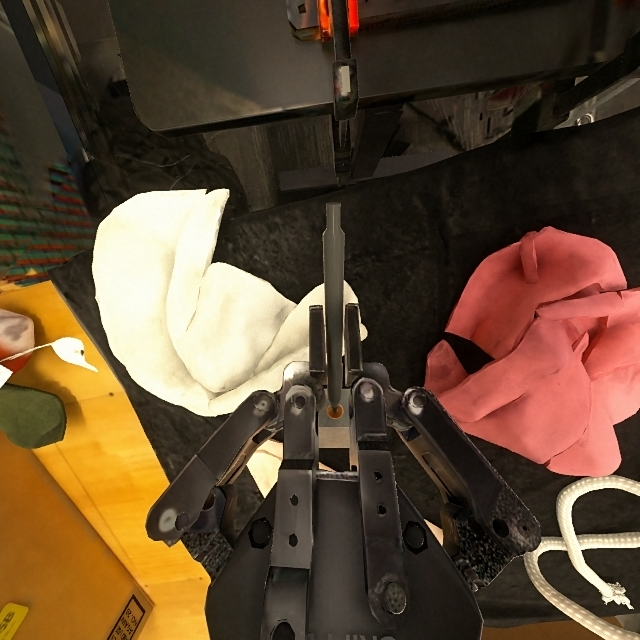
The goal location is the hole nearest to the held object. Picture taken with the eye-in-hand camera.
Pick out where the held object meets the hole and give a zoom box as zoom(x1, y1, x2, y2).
zoom(290, 370, 390, 470)
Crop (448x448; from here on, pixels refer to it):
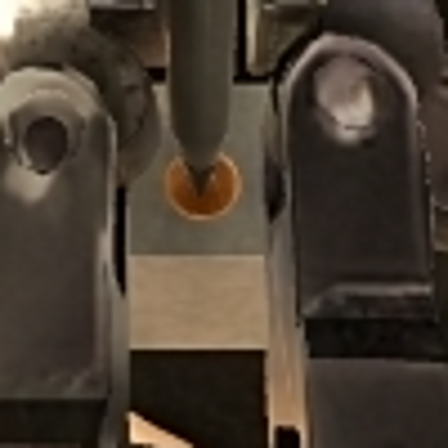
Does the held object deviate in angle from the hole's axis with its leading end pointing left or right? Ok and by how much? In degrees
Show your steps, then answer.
Leading end at (200, 192)
30 mm back along its center line: (199, 69)
If it were straight, that would be at (200, 92)
The difference has a component of 0.7 px left
At about 6.63 px/mm, that's 0.7 / 6.63 = 0.1 mm
Its tail end leans asin(0.1 / 30) = 0° that way
Answer: 0°
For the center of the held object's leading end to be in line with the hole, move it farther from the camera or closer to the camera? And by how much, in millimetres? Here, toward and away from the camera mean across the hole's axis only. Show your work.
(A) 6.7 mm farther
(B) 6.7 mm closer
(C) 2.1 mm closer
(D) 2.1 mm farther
Leading end at (200, 192), hole at (202, 183)
Gap along the axis ≈ 9.7 mm
Pushed straight in, it lands at (200, 219)
Its miss has a component of 36.5 px closer to the camera
Scale that way ≈ 5.42 px/mm
Offset = 36.5 / 5.42 = 6.7 mm
Answer: A
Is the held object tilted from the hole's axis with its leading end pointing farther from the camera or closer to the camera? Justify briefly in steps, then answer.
If it were straight, the held object would be seen about 28° from end-on
It's seen about 36° from end-on
Its tail end leans 36 - 28 = 8° farther from the camera, so its leading end points closer to the camera
Answer: Closer
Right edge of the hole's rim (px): (236, 184)
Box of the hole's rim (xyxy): [168, 152, 236, 215]
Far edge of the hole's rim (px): (202, 152)
